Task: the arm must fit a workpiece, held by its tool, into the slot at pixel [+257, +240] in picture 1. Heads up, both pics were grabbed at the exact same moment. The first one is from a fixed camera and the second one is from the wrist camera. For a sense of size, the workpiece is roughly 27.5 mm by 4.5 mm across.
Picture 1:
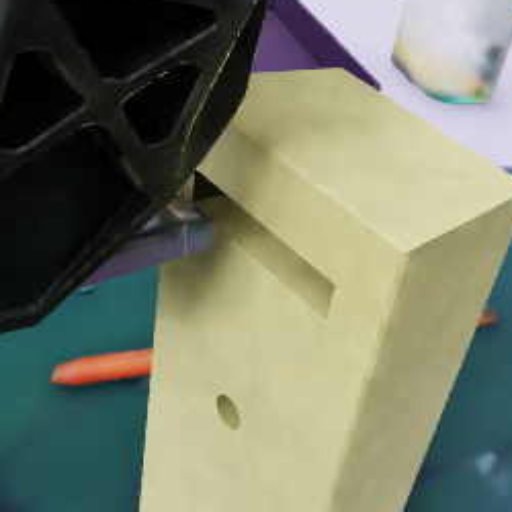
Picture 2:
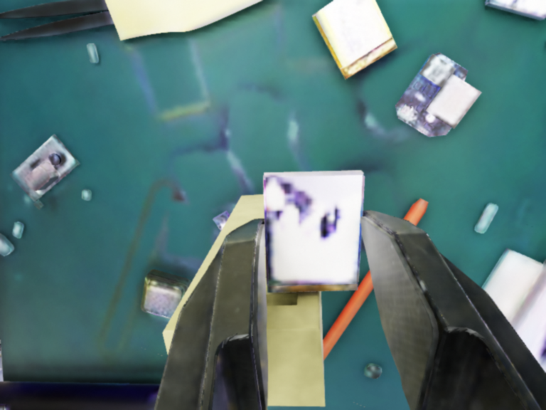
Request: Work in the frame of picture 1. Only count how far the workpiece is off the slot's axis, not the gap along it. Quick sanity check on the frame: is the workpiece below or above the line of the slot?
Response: Above

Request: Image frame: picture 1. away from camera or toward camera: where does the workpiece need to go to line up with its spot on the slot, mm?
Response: toward camera, 16.2 mm

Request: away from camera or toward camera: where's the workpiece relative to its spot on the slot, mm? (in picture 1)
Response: away from camera, 16.2 mm

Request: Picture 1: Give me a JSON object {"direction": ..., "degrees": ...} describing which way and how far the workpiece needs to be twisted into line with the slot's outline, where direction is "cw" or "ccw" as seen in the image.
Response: {"direction": "cw", "degrees": 7}

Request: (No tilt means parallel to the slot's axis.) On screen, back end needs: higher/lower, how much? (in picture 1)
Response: Lower, 2°

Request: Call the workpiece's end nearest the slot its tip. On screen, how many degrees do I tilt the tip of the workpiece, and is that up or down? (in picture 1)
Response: 2°, up

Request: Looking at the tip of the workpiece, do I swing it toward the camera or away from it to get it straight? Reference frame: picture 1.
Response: Away

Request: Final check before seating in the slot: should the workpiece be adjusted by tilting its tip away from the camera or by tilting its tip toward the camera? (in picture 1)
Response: It should be adjusted by tilting its tip 4° away from the camera.

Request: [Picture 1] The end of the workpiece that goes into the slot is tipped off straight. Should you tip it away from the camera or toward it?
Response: away
